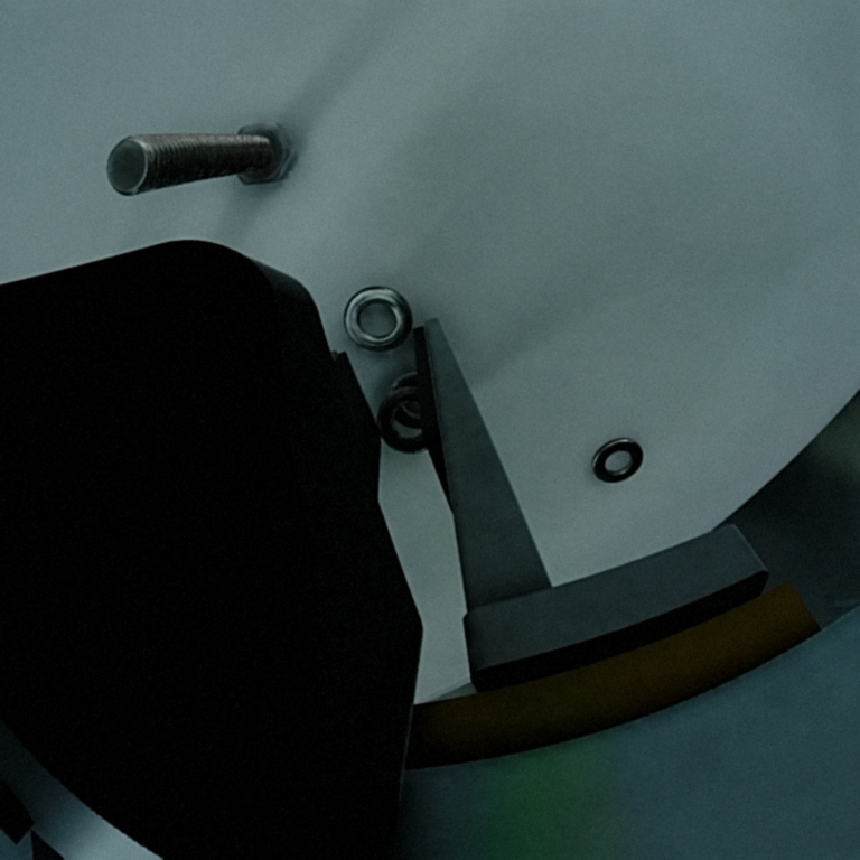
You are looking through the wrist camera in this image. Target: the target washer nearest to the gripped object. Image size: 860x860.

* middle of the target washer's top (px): x=418, y=403
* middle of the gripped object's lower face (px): x=411, y=420
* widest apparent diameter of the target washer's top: 64 px
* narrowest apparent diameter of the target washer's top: 54 px
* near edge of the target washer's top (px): x=420, y=374
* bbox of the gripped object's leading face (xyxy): [378, 386, 444, 453]
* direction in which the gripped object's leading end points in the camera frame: [0.13, 0.06, 0.99]
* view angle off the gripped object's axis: 11°
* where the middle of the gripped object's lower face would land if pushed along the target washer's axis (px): x=412, y=403
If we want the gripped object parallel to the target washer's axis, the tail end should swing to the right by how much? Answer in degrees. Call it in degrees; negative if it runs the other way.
+10
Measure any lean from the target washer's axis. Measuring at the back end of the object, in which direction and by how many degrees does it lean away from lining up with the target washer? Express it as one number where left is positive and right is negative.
+10°
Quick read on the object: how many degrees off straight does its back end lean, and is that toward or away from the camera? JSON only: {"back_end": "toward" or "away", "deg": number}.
{"back_end": "toward", "deg": 37}
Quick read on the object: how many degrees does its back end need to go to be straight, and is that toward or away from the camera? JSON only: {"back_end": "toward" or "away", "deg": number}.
{"back_end": "away", "deg": 37}
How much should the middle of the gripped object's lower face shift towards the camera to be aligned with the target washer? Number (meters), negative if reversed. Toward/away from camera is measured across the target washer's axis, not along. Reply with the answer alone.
0.000
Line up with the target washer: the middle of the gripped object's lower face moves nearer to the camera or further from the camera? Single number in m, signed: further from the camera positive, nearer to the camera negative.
0.000
